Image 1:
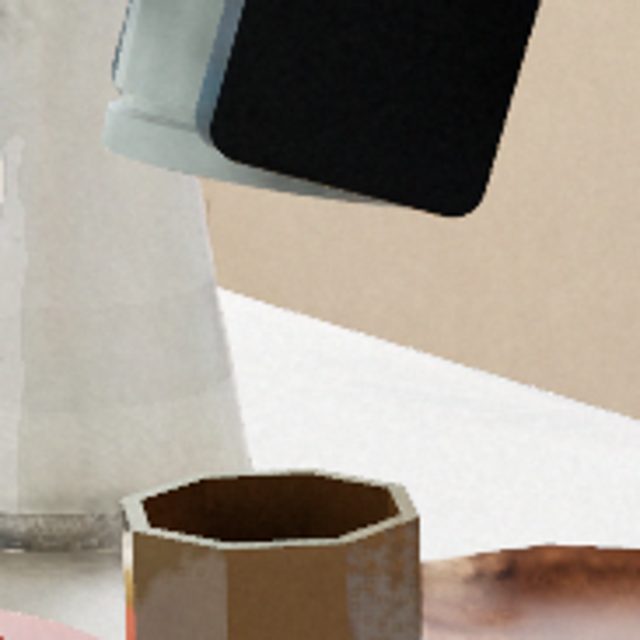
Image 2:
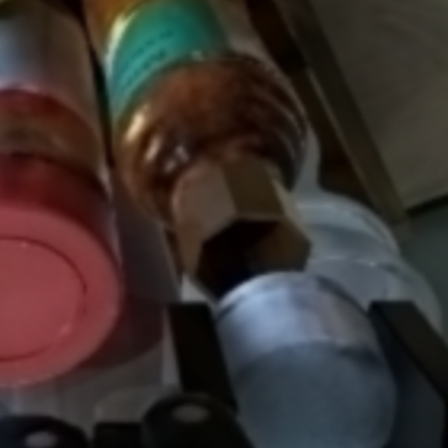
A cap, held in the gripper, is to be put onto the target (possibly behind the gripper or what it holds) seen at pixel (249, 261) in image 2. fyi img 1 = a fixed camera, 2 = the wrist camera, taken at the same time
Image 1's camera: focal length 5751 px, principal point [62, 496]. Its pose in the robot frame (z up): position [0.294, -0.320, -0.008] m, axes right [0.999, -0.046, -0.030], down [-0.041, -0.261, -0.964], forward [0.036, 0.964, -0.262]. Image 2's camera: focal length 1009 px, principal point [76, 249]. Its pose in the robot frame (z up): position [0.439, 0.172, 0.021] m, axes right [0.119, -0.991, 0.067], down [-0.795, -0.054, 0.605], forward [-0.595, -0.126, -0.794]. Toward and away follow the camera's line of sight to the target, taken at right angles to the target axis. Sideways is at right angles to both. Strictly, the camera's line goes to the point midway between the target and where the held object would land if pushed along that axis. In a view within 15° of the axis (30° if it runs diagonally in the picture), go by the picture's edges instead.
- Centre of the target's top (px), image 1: [270, 507]
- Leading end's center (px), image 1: [289, 176]
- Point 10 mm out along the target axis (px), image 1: [267, 383]
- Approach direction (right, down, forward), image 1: [0.03, 0.96, 0.26]
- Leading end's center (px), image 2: [284, 348]
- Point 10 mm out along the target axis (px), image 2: [260, 295]
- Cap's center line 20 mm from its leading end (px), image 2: [307, 417]
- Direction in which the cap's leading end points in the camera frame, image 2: [0.01, -0.43, 0.90]
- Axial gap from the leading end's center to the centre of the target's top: 26.5 mm
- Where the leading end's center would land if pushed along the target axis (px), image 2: [252, 253]
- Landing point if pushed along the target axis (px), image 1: [296, 506]
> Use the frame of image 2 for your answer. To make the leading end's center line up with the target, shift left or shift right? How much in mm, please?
Left, 1.0 mm
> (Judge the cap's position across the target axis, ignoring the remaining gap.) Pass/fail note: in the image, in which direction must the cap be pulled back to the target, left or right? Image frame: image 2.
Left
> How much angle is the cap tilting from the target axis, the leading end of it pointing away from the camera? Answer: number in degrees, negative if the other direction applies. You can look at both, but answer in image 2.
+12.4
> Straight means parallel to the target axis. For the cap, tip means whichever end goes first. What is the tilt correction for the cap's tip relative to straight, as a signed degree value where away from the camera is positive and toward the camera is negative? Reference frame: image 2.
-12.4°
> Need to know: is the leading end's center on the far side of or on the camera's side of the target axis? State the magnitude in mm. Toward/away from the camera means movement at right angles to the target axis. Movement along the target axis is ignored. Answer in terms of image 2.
Camera's side, 1.8 mm
